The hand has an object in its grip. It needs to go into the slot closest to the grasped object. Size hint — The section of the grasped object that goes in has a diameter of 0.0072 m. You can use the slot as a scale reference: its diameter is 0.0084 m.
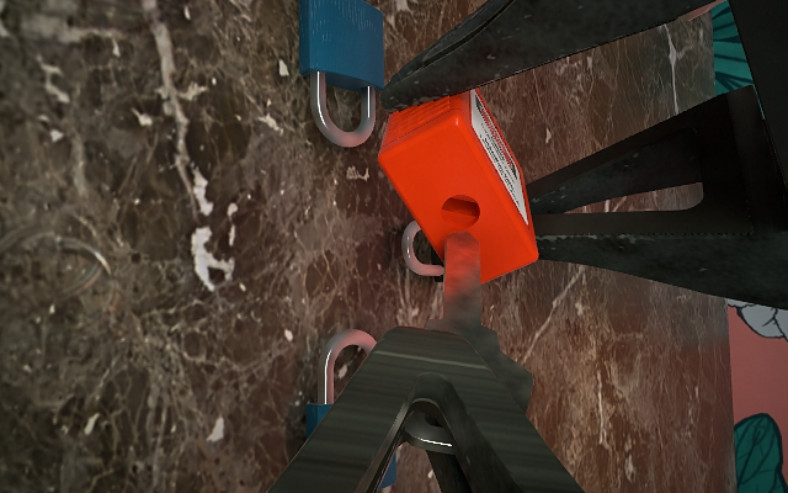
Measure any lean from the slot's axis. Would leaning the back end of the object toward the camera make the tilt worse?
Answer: No

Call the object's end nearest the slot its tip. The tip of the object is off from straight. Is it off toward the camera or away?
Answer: toward

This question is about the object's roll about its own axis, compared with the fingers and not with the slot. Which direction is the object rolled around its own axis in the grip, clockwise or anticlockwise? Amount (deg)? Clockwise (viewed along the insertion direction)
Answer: Anticlockwise, 2°

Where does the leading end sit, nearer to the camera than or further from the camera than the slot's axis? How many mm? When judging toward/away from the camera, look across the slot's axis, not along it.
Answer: Further, 4.8 mm

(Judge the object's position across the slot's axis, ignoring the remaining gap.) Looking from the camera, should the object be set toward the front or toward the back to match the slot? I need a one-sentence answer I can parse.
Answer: It should be set toward the front.

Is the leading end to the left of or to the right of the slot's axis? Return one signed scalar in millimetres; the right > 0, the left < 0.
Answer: 0.4

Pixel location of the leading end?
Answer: (462, 235)

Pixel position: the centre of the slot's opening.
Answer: (460, 212)

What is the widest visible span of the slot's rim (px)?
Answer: 39 px

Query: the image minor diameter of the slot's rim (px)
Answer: 34 px

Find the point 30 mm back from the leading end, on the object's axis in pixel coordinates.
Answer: (461, 330)

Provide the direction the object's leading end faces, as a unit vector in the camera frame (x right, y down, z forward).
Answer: [0.09, -0.58, 0.81]

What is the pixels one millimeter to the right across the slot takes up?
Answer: 4.7

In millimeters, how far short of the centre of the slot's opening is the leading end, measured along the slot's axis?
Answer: 1.6 mm

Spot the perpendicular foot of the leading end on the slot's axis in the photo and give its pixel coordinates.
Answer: (460, 215)

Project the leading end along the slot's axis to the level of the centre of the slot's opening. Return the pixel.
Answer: (462, 231)
